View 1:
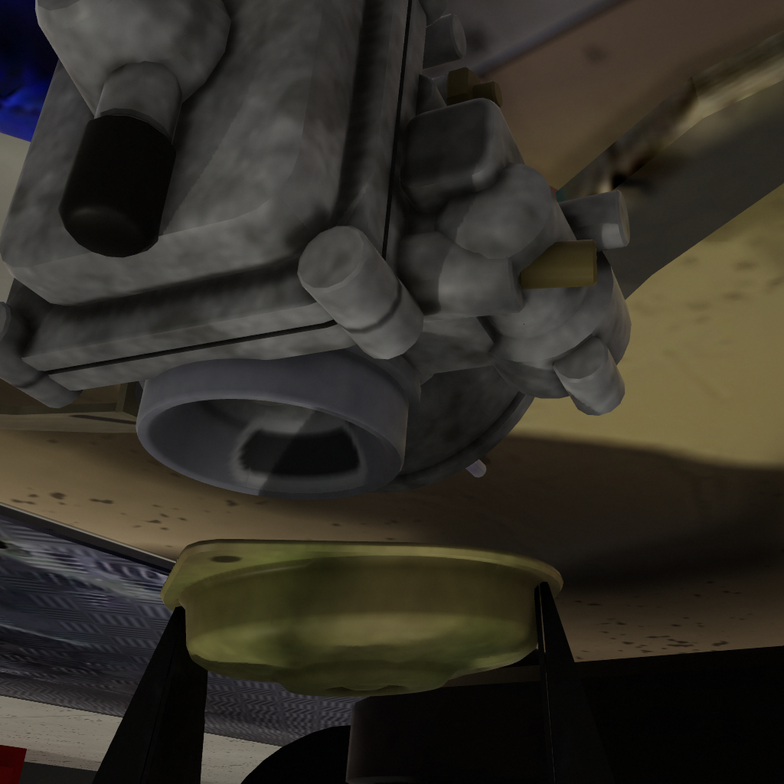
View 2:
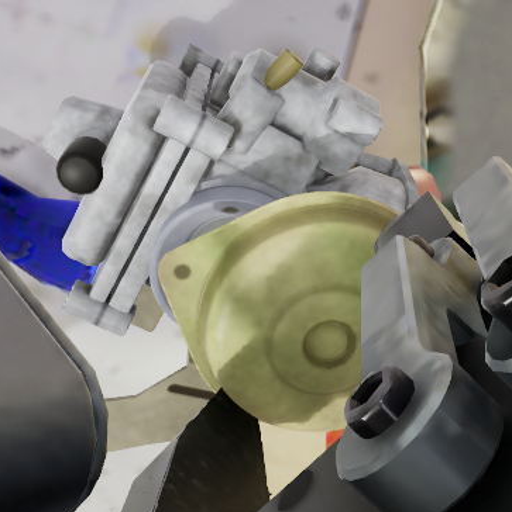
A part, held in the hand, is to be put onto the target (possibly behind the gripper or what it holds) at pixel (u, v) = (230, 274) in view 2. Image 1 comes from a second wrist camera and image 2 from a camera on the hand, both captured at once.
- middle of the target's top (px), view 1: (270, 454)
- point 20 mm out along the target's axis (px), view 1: (246, 610)
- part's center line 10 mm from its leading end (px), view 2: (327, 340)
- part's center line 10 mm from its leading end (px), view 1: (365, 671)
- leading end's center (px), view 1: (363, 593)
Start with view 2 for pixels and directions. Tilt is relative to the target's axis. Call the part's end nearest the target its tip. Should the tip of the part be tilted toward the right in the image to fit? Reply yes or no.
yes
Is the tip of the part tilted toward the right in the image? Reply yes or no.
no
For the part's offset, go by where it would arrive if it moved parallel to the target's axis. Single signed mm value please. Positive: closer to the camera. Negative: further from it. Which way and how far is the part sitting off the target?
-2.5
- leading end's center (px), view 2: (319, 316)
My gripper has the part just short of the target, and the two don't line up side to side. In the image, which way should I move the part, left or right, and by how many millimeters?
Left, 17.9 mm
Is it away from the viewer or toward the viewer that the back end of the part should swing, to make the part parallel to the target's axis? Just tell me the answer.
away
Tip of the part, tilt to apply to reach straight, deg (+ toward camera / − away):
2°
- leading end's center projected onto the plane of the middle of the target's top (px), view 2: (315, 284)
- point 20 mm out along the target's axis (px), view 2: (226, 321)
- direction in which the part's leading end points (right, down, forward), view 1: [-0.04, -0.91, 0.41]
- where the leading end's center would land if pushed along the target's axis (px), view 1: (372, 495)
